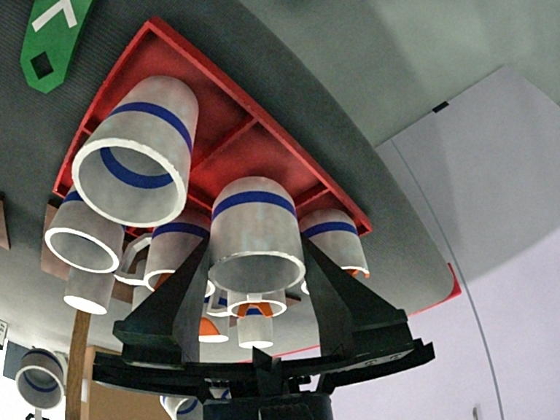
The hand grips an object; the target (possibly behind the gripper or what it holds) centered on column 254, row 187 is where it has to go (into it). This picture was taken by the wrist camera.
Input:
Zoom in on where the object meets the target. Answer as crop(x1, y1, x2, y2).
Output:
crop(110, 100, 400, 390)
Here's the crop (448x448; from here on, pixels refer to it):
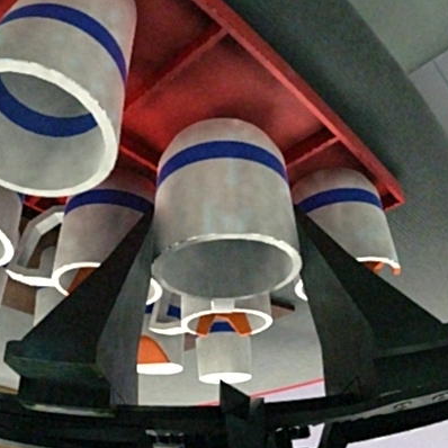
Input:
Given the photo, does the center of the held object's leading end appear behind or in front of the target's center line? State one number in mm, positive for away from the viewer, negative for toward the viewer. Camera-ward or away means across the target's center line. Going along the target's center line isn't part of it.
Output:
9.0
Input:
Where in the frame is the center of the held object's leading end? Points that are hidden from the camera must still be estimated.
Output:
[220, 156]
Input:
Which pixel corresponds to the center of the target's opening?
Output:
[222, 135]
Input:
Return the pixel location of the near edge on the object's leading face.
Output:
[219, 116]
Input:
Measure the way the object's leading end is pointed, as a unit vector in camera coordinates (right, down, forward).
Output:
[-0.10, -0.76, 0.64]
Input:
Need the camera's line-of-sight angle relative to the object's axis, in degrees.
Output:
47.7 degrees
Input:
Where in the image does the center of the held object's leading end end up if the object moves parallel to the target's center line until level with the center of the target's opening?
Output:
[220, 149]
